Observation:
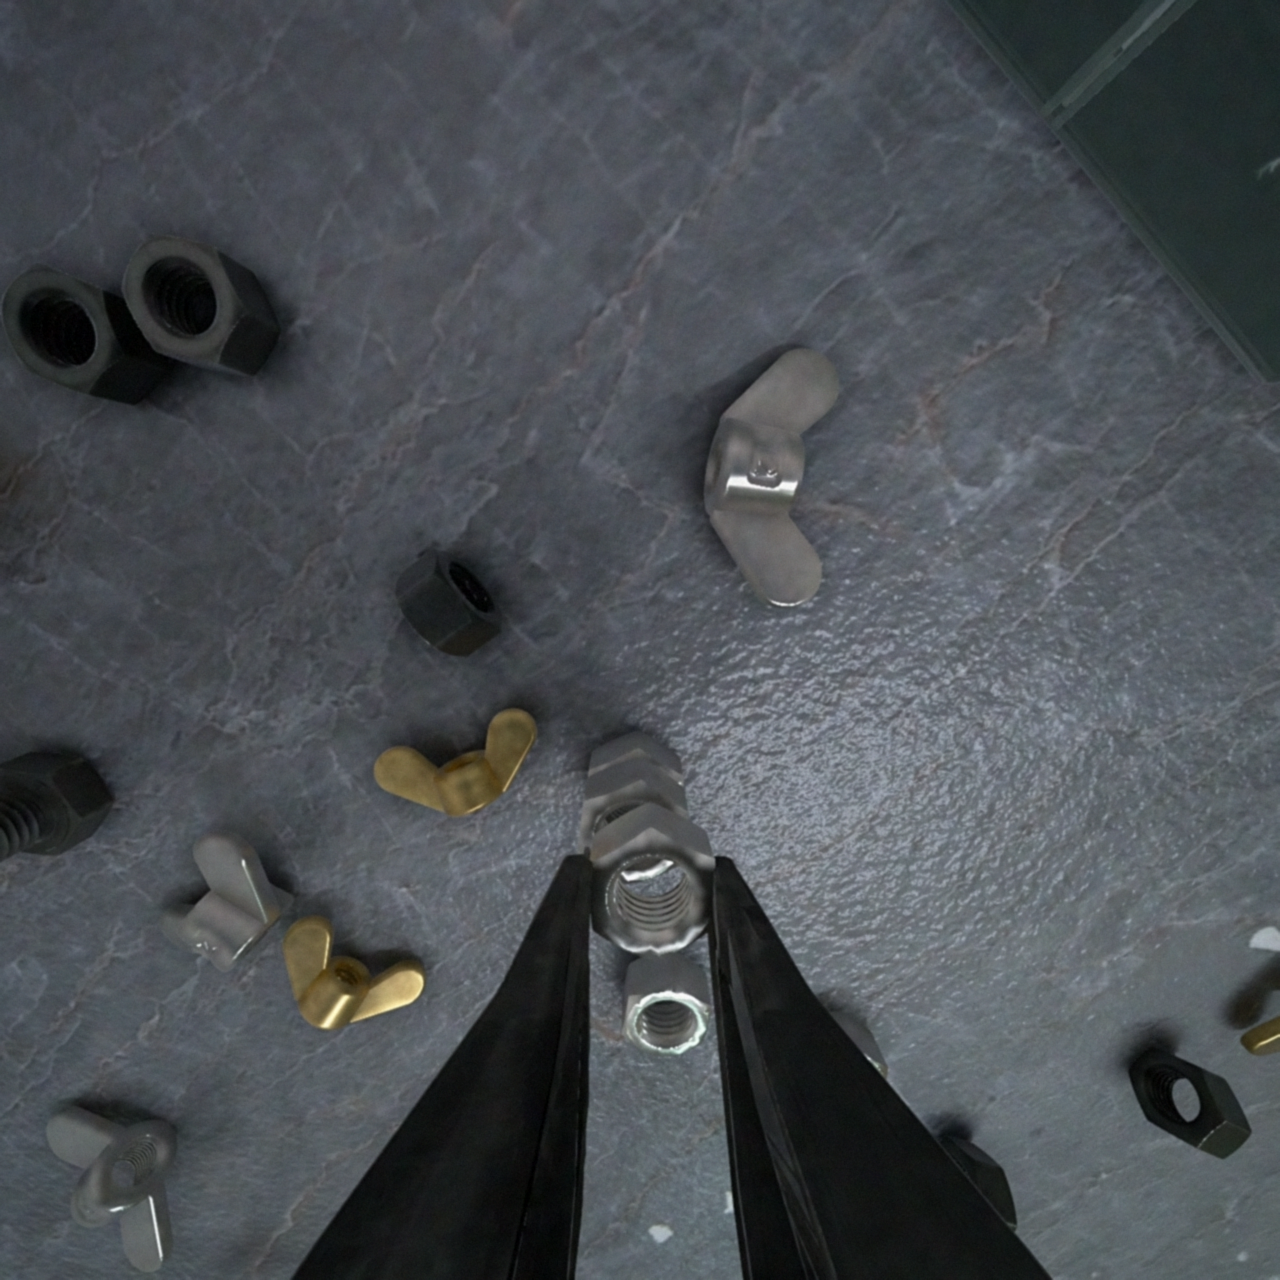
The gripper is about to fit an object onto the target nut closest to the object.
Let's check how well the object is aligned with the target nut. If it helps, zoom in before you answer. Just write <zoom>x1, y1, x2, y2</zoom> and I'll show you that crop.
<zoom>510, 730, 740, 960</zoom>
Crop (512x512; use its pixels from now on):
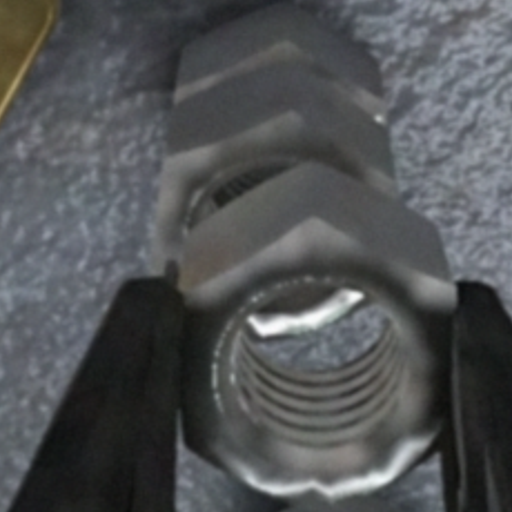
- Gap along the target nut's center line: 5.4 mm
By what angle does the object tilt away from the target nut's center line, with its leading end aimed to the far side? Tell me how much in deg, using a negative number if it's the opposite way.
6.6
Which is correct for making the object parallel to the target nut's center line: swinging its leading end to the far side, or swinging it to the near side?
Near side
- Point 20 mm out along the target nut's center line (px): (271, 390)
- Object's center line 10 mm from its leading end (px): (317, 355)
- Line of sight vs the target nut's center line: 35.1°
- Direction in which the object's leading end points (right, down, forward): [-0.01, -0.12, 0.99]
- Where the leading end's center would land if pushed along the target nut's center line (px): (312, 253)
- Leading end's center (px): (314, 289)
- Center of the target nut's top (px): (272, 238)
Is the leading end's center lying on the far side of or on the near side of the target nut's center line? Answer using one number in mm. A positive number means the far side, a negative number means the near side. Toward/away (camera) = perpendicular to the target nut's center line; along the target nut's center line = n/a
1.8
